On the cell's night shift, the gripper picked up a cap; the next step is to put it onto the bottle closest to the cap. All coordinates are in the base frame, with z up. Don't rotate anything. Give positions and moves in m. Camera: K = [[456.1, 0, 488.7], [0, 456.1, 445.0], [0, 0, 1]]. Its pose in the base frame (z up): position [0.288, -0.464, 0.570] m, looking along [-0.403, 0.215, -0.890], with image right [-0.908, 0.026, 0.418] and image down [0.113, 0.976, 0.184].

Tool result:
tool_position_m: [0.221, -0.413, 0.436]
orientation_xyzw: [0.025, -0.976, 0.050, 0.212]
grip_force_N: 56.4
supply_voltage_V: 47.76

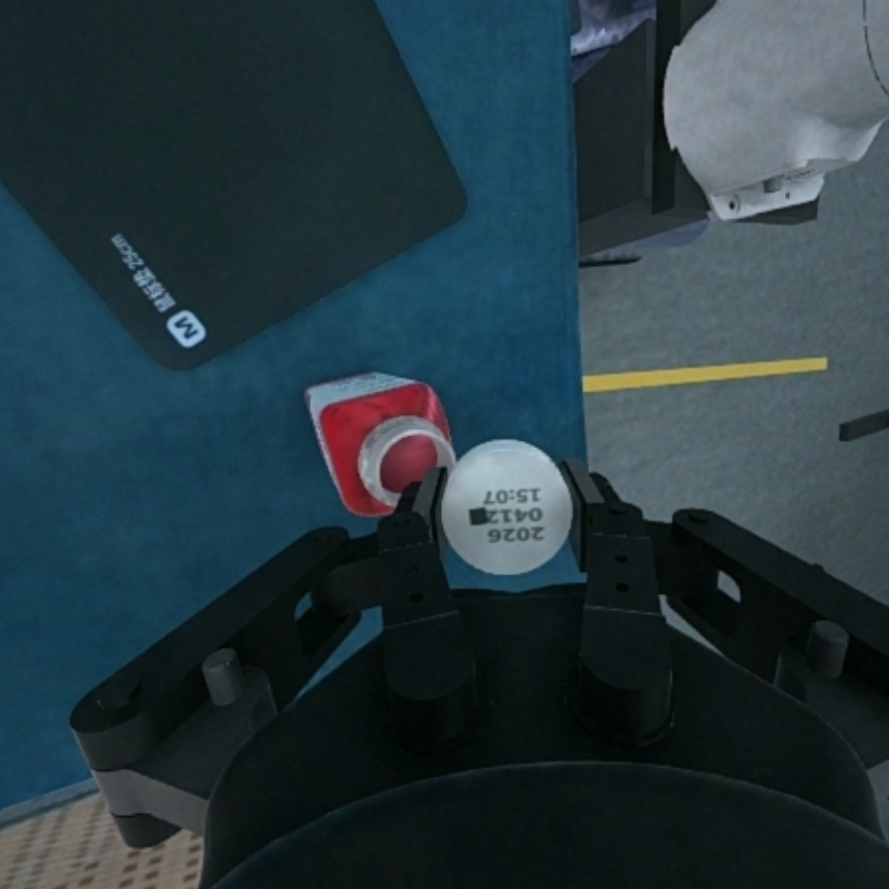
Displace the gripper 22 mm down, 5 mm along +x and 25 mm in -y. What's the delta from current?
[0.005, -0.025, -0.022]

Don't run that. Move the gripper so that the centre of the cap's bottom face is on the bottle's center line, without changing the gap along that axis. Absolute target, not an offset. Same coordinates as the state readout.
[0.239, -0.415, 0.436]

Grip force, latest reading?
56.4 N
